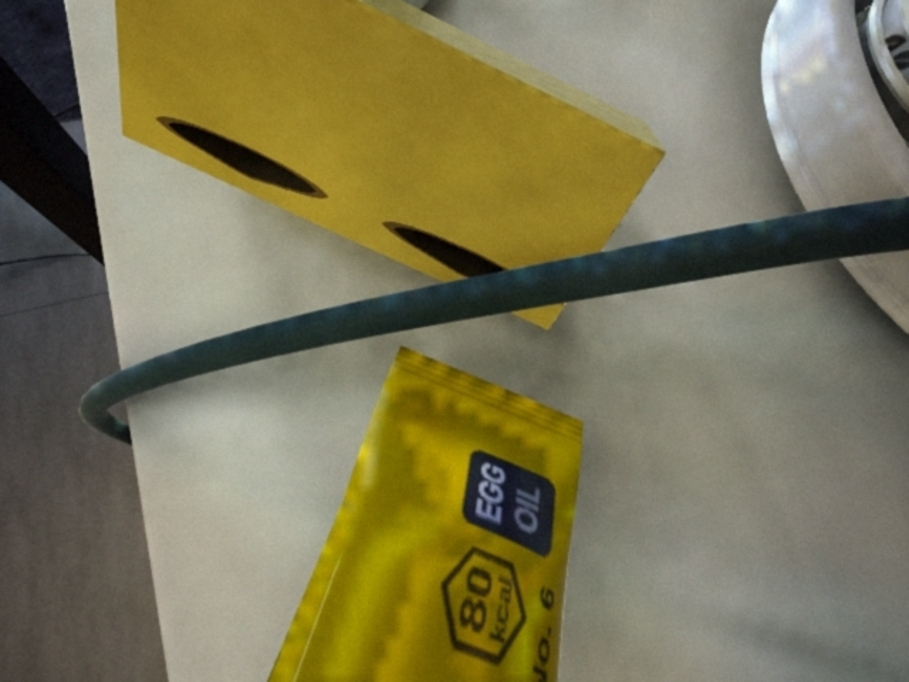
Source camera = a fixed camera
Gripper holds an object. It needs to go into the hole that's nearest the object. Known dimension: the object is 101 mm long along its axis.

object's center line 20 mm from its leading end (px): [462, 514]
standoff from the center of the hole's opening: 33 mm
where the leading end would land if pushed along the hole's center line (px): [513, 281]
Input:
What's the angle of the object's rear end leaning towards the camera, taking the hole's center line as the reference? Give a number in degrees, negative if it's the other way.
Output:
-10.7
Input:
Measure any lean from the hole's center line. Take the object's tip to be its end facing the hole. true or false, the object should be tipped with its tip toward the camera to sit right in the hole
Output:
false
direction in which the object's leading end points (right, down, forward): [0.24, -0.70, 0.68]
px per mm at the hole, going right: 5.0
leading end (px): [493, 384]
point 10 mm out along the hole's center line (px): [453, 284]
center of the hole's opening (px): [463, 261]
